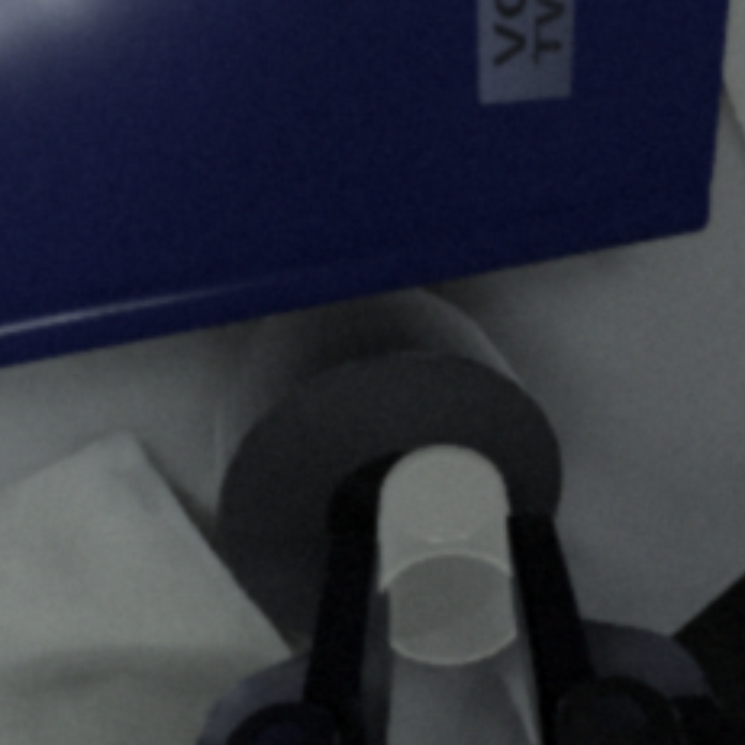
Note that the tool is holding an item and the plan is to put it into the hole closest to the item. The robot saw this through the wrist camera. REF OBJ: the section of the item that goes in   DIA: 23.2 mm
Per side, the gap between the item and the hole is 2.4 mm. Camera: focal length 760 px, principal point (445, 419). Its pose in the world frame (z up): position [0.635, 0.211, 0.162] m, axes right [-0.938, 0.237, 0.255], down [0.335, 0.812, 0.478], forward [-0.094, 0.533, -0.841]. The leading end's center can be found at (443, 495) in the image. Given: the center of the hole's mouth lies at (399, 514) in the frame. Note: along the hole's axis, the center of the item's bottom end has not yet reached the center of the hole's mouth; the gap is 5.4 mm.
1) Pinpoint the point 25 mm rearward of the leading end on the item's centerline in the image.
(448, 591)
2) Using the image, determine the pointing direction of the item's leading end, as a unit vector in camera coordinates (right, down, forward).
[-0.04, -0.51, 0.86]
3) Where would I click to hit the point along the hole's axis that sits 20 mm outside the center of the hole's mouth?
(423, 583)
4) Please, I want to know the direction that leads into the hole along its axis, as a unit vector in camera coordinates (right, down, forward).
[-0.25, -0.48, 0.84]
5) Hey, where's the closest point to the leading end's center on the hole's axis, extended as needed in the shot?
(405, 531)
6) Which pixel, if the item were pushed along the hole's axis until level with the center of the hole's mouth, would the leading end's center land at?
(435, 479)
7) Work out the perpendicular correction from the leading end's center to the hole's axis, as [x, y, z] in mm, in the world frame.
[8.6, 4.8, 0.0]
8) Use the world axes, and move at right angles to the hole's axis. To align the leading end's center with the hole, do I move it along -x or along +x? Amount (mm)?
+x, 8.6 mm
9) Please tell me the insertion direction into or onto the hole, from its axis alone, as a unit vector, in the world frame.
[0.00, 0.00, -1.00]
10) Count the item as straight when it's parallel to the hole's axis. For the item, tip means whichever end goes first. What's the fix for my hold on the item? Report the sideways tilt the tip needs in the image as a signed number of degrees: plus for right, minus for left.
-12°
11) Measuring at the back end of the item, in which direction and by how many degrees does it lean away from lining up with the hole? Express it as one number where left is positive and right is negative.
+12°
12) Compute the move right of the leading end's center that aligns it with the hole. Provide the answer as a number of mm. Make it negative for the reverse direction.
-8.8
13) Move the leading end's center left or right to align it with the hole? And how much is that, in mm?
Left, 8.8 mm
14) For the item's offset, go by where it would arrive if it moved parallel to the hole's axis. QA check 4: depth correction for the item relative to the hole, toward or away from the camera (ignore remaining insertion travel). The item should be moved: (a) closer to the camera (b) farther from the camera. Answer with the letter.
b
